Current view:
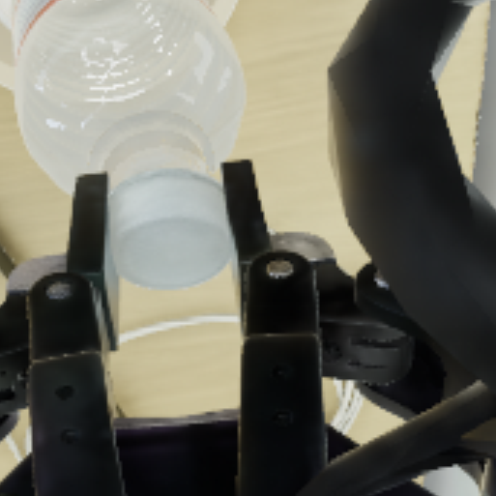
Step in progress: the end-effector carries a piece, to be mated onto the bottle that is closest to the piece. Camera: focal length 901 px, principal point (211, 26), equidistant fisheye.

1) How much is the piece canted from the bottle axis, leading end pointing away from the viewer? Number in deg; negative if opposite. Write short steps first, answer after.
Leading end at (167, 212)
10 mm back along its center line: (170, 248)
If it were straight, that would be at (176, 239)
The difference has a component of 8.2 px away from the viewer
At about 3.72 px/mm, that's 8.2 / 3.72 = 2.2 mm
Its tail end leans asin(2.2 / 10) = 13° that way, so its leading end points toward the viewer
Answer: -13
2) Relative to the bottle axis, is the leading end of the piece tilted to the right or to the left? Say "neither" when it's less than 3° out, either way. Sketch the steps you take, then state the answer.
Leading end at (167, 212)
10 mm back along its center line: (170, 248)
If it were straight, that would be at (176, 239)
The difference has a component of 7.9 px to the left
At about 4.79 px/mm, that's 7.9 / 4.79 = 1.6 mm
Its tail end leans asin(1.6 / 10) = 9° that way, so its leading end points to the right
Answer: Right
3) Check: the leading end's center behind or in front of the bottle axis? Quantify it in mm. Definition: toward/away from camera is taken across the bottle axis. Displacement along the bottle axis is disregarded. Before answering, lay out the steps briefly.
Leading end at (167, 212), bottle at (159, 194)
Gap along the axis ≈ 10.5 mm
Pushed straight on, it lands at (159, 186)
Its miss has a component of 8.0 px toward the viewer
Scale that way ≈ 3.59 px/mm
Offset = 8.0 / 3.59 = 2.2 mm
Answer: In front, 2.2 mm
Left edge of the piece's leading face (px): (102, 223)
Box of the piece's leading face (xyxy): [101, 167, 233, 252]
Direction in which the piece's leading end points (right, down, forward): [-0.10, -0.62, 0.78]
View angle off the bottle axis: 35°
